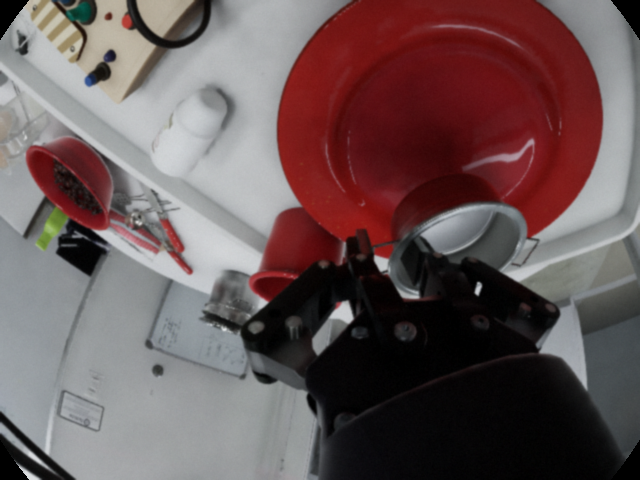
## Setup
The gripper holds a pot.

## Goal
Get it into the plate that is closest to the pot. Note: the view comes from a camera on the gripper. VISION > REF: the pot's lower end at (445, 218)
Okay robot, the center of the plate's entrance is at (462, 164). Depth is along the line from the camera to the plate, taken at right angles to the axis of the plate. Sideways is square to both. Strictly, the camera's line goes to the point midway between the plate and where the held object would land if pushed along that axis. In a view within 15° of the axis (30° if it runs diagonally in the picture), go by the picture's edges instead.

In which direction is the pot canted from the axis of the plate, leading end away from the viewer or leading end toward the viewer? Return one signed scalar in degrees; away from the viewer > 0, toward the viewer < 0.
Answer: 1

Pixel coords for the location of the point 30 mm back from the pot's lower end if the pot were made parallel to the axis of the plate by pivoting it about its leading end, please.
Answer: (451, 252)

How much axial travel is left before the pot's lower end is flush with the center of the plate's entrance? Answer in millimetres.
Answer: 22 mm

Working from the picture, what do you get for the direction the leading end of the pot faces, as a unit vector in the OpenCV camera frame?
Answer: [0.02, -0.76, 0.65]

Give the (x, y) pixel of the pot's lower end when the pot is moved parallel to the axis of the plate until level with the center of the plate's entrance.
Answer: (441, 197)

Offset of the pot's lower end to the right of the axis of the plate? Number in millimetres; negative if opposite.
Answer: -23

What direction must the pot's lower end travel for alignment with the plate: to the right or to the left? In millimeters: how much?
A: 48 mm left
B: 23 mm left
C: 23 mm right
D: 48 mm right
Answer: C

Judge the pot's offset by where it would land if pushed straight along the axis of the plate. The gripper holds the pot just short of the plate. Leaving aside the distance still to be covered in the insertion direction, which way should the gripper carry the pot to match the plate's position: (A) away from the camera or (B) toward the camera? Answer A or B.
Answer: B

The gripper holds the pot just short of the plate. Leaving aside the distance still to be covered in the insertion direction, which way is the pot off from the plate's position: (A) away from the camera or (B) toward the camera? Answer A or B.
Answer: A

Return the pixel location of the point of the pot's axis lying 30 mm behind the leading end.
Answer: (457, 250)

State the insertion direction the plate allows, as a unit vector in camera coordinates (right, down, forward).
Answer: [0.15, -0.82, 0.56]

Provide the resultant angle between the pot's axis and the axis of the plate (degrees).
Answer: 10°
